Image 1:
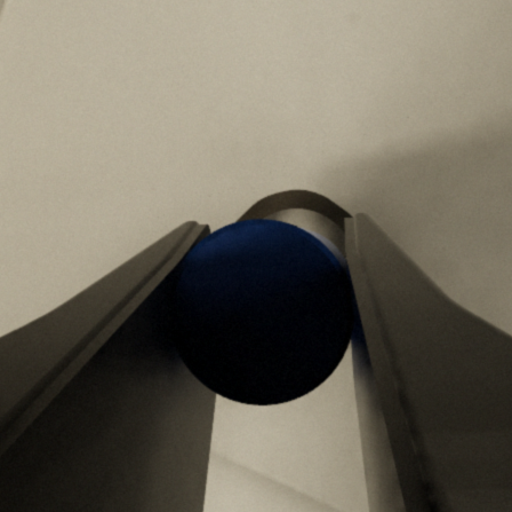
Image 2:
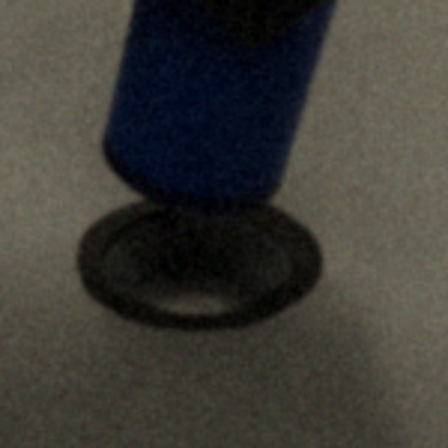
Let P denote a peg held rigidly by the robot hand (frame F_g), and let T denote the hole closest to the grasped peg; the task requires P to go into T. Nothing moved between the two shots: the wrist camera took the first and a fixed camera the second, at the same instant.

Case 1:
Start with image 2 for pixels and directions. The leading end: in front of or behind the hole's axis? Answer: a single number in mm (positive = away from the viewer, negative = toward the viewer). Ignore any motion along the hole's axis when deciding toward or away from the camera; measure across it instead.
0
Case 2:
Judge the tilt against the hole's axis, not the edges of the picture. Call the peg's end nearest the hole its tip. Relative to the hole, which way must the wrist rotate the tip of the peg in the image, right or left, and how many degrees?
Right, 13 degrees
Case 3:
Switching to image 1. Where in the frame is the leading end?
(293, 286)
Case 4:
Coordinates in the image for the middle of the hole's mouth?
(296, 265)
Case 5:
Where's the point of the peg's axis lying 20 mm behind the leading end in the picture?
(282, 293)
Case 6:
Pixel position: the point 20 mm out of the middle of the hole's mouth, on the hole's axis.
(289, 303)
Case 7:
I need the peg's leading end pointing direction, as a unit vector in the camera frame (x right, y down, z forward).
[0.14, 0.02, 0.99]
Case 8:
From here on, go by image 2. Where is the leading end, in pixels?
(190, 164)
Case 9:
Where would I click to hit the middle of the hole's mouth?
(196, 258)
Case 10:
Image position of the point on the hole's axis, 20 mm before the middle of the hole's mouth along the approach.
(196, 62)
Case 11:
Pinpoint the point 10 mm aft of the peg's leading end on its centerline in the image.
(217, 66)
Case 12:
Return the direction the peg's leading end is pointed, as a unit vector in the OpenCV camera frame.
[-0.17, 0.75, 0.64]
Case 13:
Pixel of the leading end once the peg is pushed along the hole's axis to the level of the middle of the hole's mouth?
(191, 258)
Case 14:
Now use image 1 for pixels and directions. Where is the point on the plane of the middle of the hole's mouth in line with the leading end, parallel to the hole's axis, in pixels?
(296, 268)
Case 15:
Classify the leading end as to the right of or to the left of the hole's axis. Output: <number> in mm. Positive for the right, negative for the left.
0
